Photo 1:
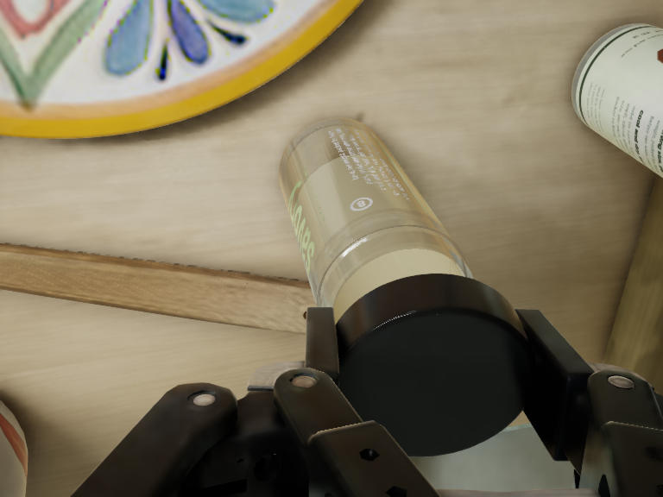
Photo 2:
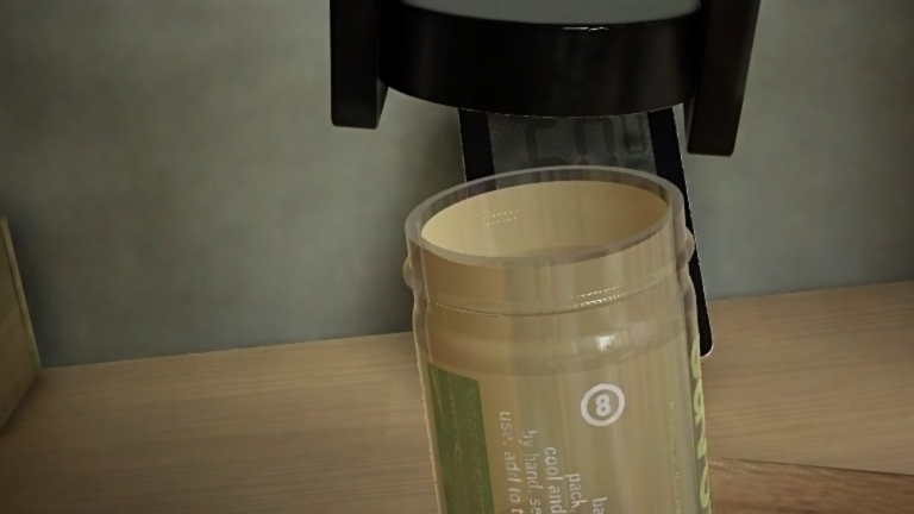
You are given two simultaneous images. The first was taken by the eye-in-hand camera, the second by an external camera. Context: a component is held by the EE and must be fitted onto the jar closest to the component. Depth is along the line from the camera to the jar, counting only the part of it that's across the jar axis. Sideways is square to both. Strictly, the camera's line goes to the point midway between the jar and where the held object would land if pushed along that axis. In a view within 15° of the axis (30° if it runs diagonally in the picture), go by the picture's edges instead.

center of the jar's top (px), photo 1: [401, 309]
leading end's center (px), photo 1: [424, 352]
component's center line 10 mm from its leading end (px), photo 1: [431, 380]
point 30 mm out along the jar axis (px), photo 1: [436, 380]
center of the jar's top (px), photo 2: [543, 209]
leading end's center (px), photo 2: [537, 75]
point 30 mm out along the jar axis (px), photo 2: [524, 28]
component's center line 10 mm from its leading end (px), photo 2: [541, 11]
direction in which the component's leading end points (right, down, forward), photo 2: [-0.04, 0.94, 0.35]
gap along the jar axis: 23 mm
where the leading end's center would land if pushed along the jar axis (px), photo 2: [551, 216]
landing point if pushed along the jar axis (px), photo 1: [397, 299]

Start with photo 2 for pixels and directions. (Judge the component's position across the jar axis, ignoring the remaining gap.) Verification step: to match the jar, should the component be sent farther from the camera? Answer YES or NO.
YES

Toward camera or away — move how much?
4 mm away from the camera.

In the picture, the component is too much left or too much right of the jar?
Too much right

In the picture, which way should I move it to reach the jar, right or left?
left

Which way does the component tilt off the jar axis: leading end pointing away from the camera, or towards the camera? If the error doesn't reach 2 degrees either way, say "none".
none

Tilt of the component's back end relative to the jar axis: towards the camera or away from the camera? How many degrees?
0.6 degrees away
